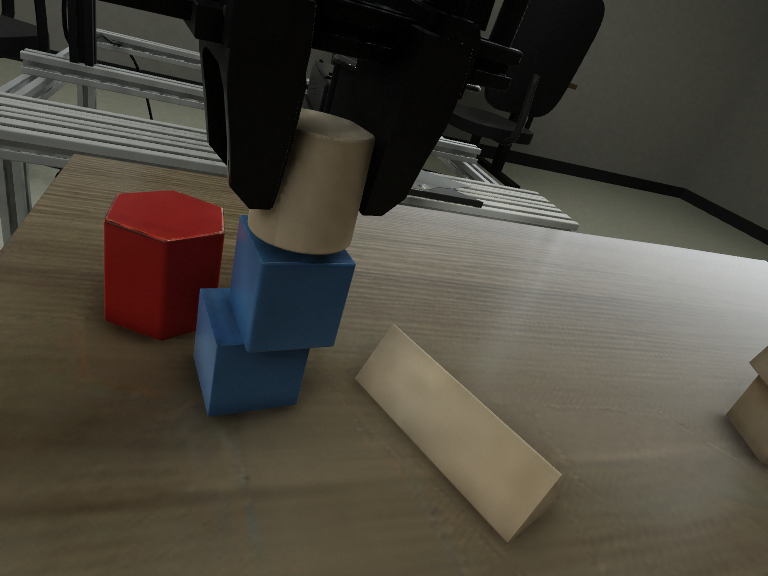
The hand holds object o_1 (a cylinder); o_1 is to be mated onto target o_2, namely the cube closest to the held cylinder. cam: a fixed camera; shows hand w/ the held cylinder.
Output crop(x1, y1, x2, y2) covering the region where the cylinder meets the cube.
crop(170, 100, 440, 370)
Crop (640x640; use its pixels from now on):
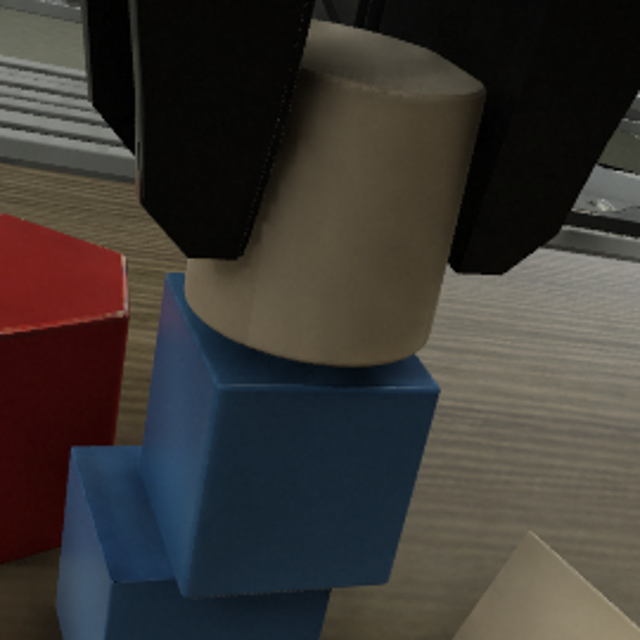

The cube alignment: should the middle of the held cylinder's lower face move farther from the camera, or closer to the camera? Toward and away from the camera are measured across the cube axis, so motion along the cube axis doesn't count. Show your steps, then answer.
Bottom at [309, 312], cube at [300, 327]
Gap along the axis ≈ 3.1 mm
Pushed straight on, it lands at [304, 335]
Its miss has a component of 6.8 px closer to the camera
Scale that way ≈ 3.61 px/mm
Offset = 6.8 / 3.61 = 1.9 mm
Answer: Farther

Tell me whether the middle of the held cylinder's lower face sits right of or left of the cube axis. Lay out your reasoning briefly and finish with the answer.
Bottom at [309, 312], cube at [300, 327]
Gap along the axis ≈ 3.1 mm
Pushed straight on, it lands at [304, 335]
Its miss has a component of 5.7 px right
Scale that way ≈ 8.44 px/mm
Offset = 5.7 / 8.44 = 0.7 mm
Answer: Right

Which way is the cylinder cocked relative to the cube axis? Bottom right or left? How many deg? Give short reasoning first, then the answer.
Bottom at [309, 312]
30 mm back along its center line: [355, 58]
If it were straight, that would be at [359, 61]
The difference has a component of 5.0 px left
At about 9.54 px/mm, that's 5.0 / 9.54 = 0.5 mm
Its top leans asin(0.5 / 30) = 1° that way, so its bottom points right
Answer: Right, 1°

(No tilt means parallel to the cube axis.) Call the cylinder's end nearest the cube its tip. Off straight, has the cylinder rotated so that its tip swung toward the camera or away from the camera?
Toward the camera

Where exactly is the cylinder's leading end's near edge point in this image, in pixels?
[299, 364]

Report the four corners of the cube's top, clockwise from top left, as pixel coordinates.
[162, 269], [366, 281], [446, 389], [216, 385]

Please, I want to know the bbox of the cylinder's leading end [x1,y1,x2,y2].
[183, 263, 428, 369]

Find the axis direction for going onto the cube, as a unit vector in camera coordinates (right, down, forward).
[-0.26, 0.84, 0.48]

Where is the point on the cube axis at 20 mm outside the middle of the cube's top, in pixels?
[331, 170]
